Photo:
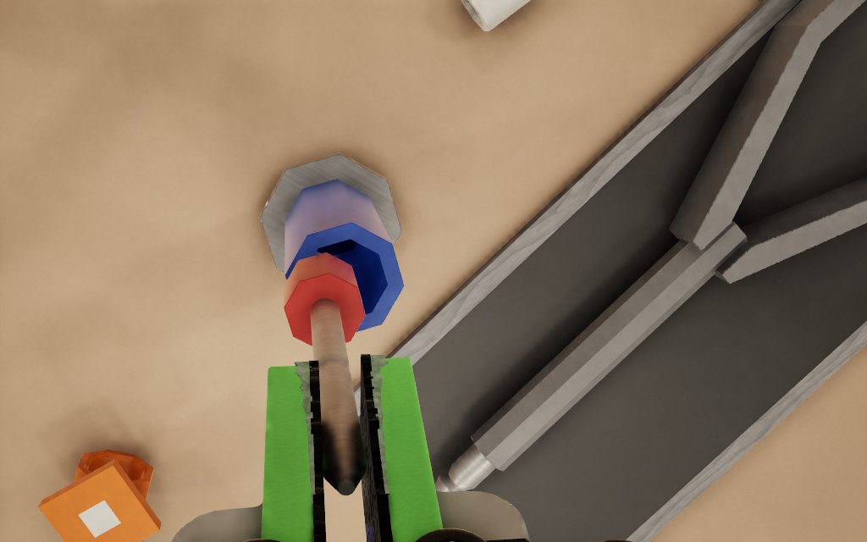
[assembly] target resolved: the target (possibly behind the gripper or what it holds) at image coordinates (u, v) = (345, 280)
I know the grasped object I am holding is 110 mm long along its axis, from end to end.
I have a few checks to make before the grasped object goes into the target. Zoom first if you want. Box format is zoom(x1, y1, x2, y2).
zoom(180, 180, 410, 410)
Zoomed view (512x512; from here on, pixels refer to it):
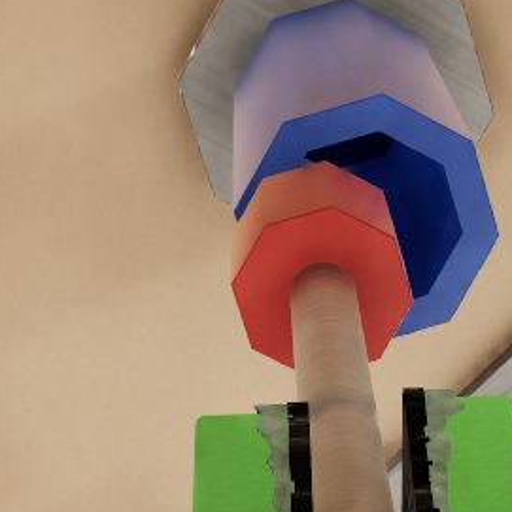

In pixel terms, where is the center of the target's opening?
[368, 224]

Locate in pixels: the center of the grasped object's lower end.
[316, 241]

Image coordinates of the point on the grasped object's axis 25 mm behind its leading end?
[324, 305]

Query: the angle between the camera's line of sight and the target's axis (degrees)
15

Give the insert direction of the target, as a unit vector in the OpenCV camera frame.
[-0.15, -0.24, 0.96]

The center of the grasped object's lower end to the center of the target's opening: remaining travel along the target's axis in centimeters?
Can't tell exactly when looking along the axis: probably 0.00 to 2.40 cm. A side view would settle it.

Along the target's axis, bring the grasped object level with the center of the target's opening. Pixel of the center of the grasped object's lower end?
[313, 218]

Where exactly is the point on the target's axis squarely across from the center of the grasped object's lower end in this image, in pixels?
[373, 247]

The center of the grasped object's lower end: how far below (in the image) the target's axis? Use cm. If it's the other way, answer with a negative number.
-0.10

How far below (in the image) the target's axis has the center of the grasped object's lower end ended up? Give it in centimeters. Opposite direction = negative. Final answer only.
-0.10

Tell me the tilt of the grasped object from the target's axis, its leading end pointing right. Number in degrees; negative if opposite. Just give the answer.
0
